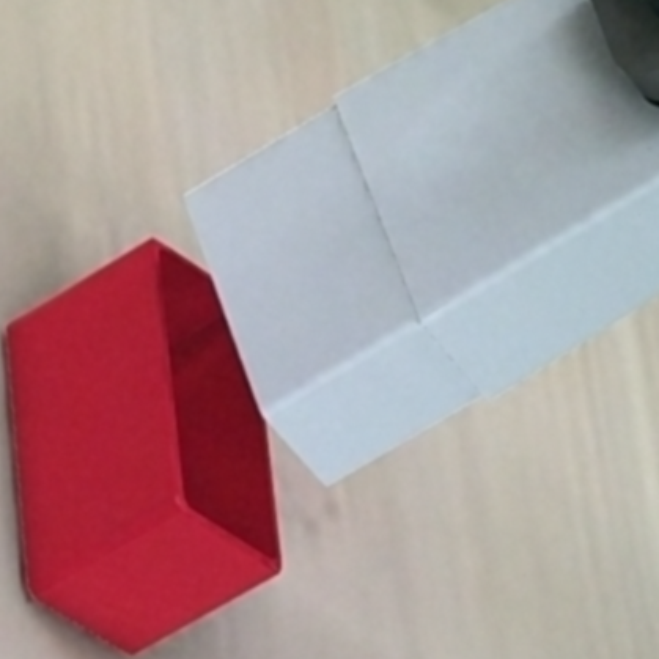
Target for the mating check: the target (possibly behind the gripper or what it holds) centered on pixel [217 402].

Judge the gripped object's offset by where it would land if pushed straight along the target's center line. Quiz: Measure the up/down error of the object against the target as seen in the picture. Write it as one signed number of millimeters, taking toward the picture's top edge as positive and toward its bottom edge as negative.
+4 mm
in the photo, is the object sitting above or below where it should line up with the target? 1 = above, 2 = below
1
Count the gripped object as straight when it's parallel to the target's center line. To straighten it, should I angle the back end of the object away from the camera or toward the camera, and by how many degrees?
Toward the camera, 16.7 degrees
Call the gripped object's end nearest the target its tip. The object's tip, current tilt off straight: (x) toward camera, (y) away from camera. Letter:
x
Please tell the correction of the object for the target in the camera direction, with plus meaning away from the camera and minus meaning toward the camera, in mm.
+4 mm
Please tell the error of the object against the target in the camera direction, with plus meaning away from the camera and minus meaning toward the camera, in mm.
-4 mm
